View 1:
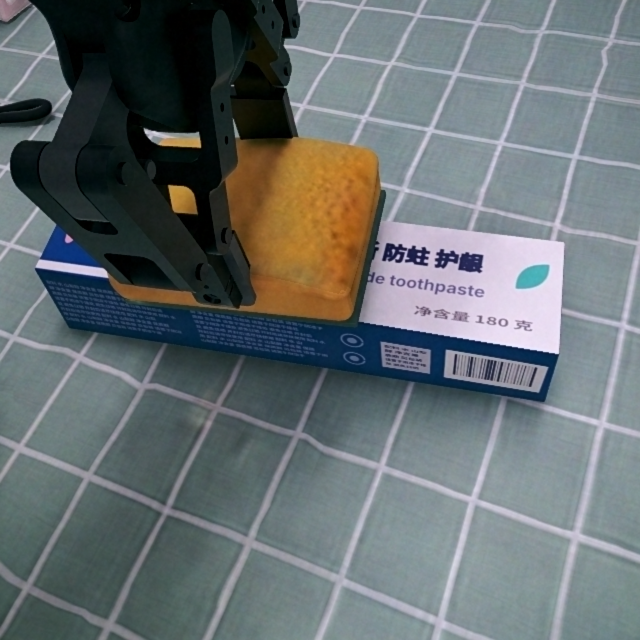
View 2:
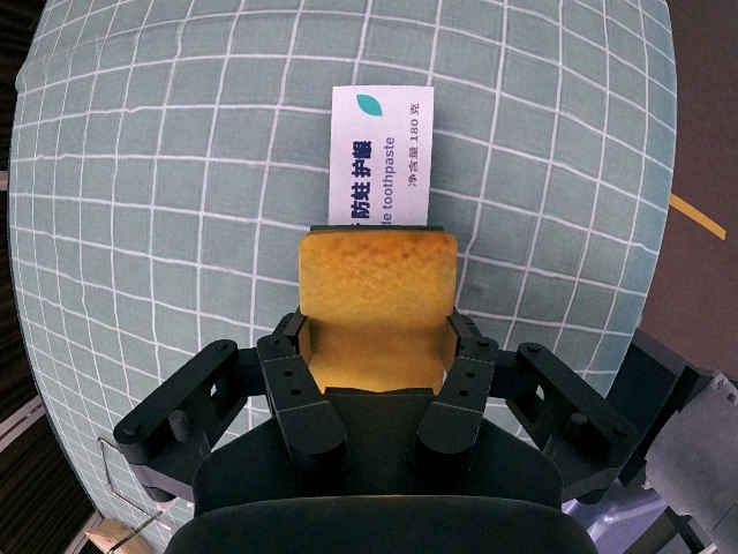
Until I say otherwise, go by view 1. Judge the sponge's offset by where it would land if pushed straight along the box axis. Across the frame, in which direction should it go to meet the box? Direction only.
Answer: right

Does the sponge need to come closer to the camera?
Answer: Yes.

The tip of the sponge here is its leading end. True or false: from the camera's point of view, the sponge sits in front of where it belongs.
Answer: False

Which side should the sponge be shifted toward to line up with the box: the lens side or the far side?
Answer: the lens side

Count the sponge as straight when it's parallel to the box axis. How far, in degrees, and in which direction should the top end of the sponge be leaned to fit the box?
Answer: 2° to the right

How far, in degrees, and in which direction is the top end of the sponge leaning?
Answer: 2° to the left
